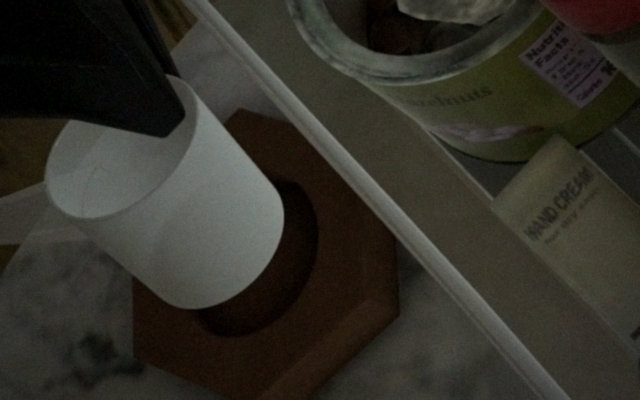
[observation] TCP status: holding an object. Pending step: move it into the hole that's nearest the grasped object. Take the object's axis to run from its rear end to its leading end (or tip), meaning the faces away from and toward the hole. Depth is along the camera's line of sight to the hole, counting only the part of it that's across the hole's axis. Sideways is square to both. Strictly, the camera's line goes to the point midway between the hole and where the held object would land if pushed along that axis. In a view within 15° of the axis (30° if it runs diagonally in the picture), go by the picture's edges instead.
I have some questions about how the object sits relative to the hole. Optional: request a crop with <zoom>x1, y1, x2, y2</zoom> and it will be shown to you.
<zoom>20, 20, 400, 400</zoom>
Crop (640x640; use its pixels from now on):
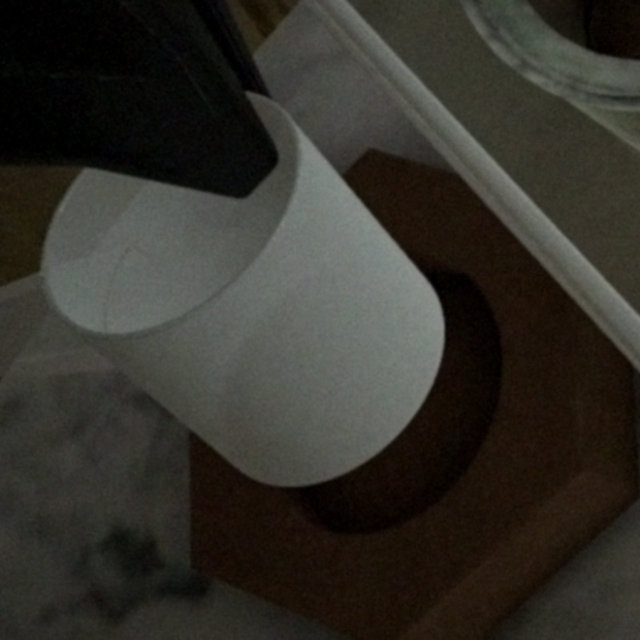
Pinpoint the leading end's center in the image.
[333, 374]
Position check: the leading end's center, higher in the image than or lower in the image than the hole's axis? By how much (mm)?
0.9 mm lower
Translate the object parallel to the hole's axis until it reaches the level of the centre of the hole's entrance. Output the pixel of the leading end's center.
[372, 395]
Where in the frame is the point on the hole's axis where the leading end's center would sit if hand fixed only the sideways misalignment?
[335, 370]
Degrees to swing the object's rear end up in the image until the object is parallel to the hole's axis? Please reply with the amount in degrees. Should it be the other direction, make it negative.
-13
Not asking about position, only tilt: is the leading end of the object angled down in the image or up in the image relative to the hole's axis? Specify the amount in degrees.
13 deg down
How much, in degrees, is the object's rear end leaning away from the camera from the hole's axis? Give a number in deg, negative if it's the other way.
6
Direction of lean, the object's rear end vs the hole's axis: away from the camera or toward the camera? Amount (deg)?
6 deg away
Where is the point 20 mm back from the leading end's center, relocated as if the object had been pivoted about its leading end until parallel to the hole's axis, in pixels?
[261, 337]
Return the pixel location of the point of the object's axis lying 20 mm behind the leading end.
[267, 310]
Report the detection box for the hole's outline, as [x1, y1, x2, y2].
[254, 250, 502, 534]
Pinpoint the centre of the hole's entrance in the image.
[375, 390]
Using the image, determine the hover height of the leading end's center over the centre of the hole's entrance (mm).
11.5
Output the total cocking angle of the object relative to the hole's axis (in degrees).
14
